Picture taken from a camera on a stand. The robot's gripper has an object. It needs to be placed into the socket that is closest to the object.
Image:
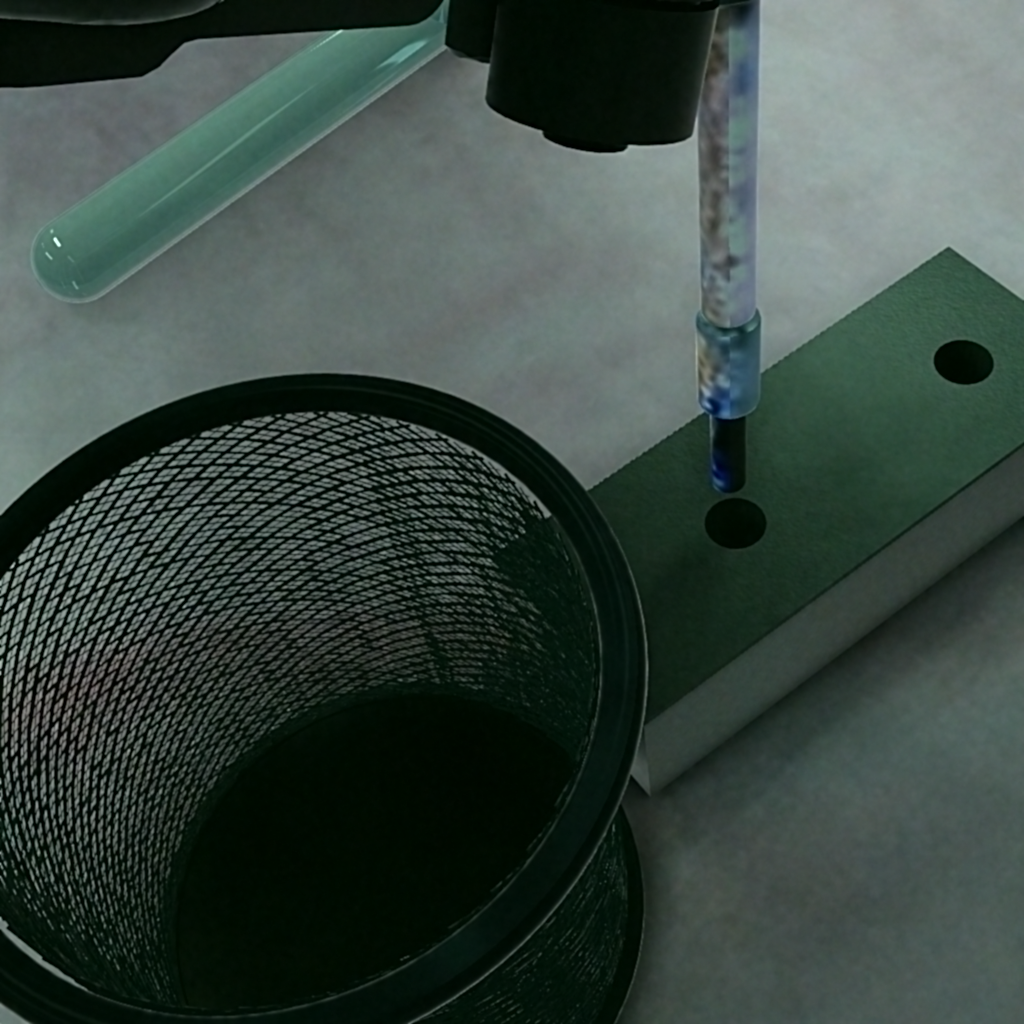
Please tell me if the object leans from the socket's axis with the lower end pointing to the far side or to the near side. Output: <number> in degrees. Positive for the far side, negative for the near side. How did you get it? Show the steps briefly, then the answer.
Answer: Lower end at [728, 484]
50 mm back along its center line: [728, 245]
If it were straight, that would be at [730, 286]
The difference has a component of 43.9 px to the far side
At about 4.99 px/mm, that's 43.9 / 4.99 = 8.8 mm
Its top leans asin(8.8 / 50) = 10° that way, so its lower end points to the near side
Final answer: -10

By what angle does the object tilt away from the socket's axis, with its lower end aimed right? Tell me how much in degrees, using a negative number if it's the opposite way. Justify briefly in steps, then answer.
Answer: Lower end at [728, 484]
50 mm back along its center line: [728, 245]
If it were straight, that would be at [730, 286]
The difference has a component of 3.4 px left
At about 6.88 px/mm, that's 3.4 / 6.88 = 0.5 mm
Its top leans asin(0.5 / 50) = 1° that way, so its lower end points right
Final answer: +1

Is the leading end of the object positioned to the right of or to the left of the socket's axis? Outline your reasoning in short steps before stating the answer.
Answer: Lower end at [728, 484], socket at [735, 523]
Gap along the axis ≈ 7.3 mm
Pushed straight in, it lands at [728, 508]
Its miss has a component of 7.1 px left
Scale that way ≈ 5.71 px/mm
Offset = 7.1 / 5.71 = 1.2 mm
Final answer: Left

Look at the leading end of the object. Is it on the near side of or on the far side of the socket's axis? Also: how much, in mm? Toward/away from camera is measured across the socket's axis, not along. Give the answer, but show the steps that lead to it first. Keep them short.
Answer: Lower end at [728, 484], socket at [735, 523]
Gap along the axis ≈ 7.3 mm
Pushed straight in, it lands at [728, 508]
Its miss has a component of 15.0 px to the far side
Scale that way ≈ 4.68 px/mm
Offset = 15.0 / 4.68 = 3.2 mm
Final answer: 3.2 mm to the far side

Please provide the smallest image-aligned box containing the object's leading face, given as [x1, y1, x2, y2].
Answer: [711, 472, 746, 496]

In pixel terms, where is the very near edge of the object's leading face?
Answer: [728, 496]

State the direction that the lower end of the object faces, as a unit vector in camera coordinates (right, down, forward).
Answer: [0.11, 0.70, 0.71]

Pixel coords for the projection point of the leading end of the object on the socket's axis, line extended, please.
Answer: [735, 499]
